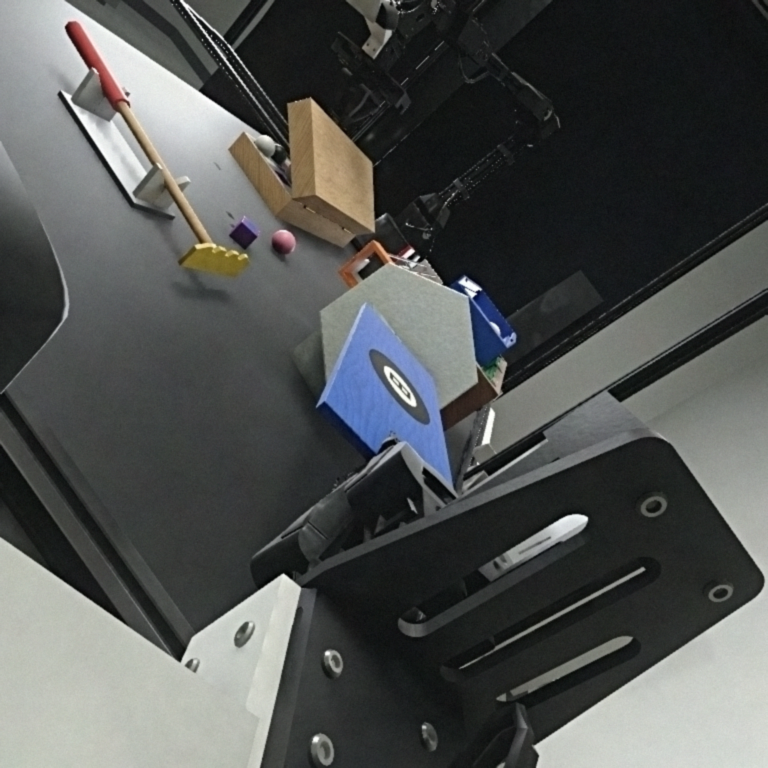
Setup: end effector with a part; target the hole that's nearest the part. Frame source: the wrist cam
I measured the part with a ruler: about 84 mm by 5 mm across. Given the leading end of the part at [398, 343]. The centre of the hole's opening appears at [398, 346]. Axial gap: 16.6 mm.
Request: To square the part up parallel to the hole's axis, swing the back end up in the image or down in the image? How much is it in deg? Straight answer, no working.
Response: up, 24 deg

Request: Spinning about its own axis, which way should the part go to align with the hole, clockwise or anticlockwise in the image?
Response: It should go clockwise.

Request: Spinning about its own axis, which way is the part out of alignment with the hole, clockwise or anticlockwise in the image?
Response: It's out anticlockwise.

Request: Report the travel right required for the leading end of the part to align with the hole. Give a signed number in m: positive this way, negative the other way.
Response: -0.0003
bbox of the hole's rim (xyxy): [362, 301, 433, 392]
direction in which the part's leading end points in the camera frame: [0.04, -0.36, 0.93]
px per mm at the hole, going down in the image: 1.2
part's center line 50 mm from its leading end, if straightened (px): [400, 333]
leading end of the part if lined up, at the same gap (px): [398, 343]
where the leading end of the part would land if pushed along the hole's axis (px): [398, 346]
